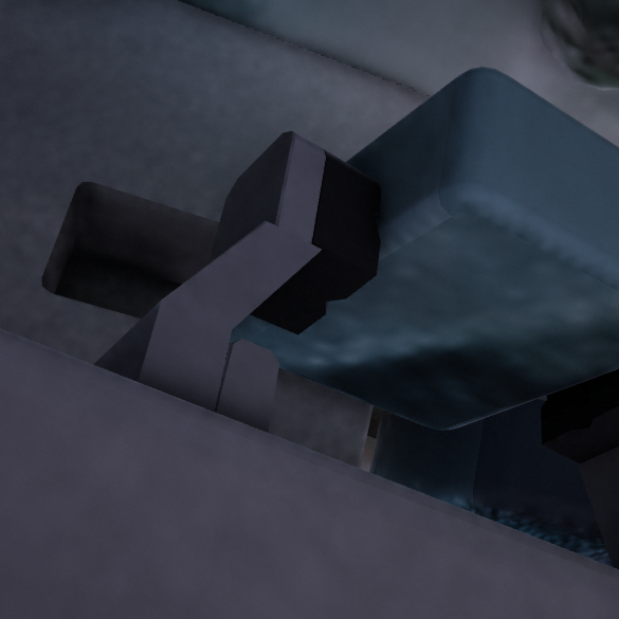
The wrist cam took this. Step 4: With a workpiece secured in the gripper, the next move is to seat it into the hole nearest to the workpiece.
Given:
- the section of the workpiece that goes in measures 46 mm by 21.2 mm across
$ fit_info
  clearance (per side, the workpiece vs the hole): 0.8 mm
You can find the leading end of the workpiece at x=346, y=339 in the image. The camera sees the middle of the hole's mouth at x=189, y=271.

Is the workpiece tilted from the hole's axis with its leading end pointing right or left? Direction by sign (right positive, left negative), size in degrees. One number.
-15.7

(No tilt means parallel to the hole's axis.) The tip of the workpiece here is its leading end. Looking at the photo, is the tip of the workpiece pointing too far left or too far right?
It's pointing too far left.

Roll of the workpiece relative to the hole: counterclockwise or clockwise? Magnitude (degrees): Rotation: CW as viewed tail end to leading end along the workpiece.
0.4 deg clockwise

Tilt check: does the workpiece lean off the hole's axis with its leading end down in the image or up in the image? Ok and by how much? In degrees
3.2 deg down

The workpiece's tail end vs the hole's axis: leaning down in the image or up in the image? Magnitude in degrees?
3.2 deg up

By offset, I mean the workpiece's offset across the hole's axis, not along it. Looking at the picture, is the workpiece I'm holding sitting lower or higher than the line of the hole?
lower

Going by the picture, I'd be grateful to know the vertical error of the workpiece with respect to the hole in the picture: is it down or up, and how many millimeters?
Down, 16 mm

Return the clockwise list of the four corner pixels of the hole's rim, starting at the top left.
x=80, y=178, x=324, y=255, x=297, y=363, x=36, y=289

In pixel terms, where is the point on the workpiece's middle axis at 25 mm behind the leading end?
x=432, y=291

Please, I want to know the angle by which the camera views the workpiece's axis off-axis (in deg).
37.2

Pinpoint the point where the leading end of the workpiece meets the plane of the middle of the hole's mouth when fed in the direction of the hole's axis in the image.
x=316, y=369

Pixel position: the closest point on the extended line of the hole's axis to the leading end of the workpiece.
x=207, y=231

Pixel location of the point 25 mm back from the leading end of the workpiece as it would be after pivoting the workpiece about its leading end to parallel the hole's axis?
x=393, y=292

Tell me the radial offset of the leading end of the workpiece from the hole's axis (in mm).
30
